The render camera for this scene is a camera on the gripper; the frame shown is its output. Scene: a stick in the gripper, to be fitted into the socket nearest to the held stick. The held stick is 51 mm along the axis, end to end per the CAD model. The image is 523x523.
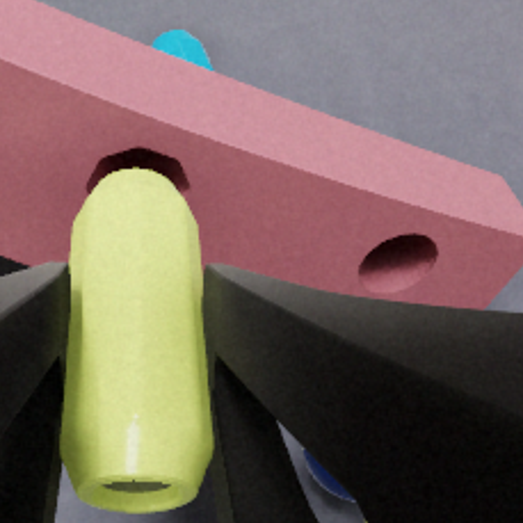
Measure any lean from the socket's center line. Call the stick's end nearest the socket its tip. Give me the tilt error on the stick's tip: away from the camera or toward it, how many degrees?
Toward the camera, 5°
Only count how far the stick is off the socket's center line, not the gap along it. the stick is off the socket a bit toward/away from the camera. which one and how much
toward, 11 mm
